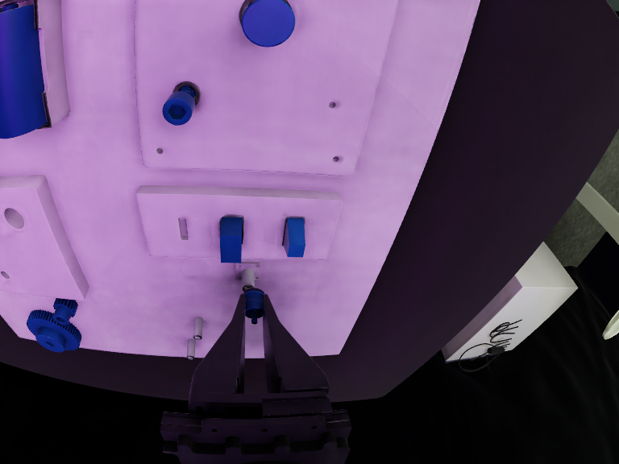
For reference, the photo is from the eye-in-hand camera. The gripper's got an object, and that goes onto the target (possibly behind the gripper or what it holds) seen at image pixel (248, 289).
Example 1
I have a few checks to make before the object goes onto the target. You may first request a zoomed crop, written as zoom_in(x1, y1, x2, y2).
zoom_in(200, 230, 300, 330)
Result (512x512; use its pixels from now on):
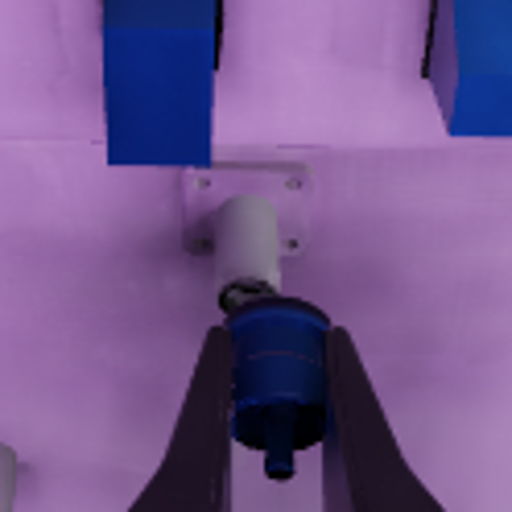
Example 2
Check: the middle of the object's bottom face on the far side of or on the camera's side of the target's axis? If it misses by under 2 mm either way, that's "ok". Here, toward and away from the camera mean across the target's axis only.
camera's side
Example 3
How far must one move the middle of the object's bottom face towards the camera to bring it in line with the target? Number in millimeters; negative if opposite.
-5.1
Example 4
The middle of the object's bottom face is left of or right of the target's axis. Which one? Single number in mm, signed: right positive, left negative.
+3.5
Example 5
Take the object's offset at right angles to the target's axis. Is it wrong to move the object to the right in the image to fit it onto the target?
Yes
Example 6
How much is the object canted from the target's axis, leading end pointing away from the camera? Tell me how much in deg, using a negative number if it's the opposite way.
0.0
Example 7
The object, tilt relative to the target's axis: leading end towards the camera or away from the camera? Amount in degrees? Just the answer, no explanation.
0.0 degrees
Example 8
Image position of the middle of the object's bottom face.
(276, 328)
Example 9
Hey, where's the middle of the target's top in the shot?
(248, 301)
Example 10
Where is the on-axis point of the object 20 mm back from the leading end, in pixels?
(279, 461)
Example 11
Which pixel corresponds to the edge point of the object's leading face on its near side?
(276, 292)
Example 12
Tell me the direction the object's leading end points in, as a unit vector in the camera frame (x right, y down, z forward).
[-0.13, -0.66, 0.74]
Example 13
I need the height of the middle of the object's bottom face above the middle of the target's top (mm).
8.4 mm
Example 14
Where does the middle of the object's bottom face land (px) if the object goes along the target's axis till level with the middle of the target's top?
(274, 276)
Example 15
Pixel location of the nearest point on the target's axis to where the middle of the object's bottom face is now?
(249, 352)
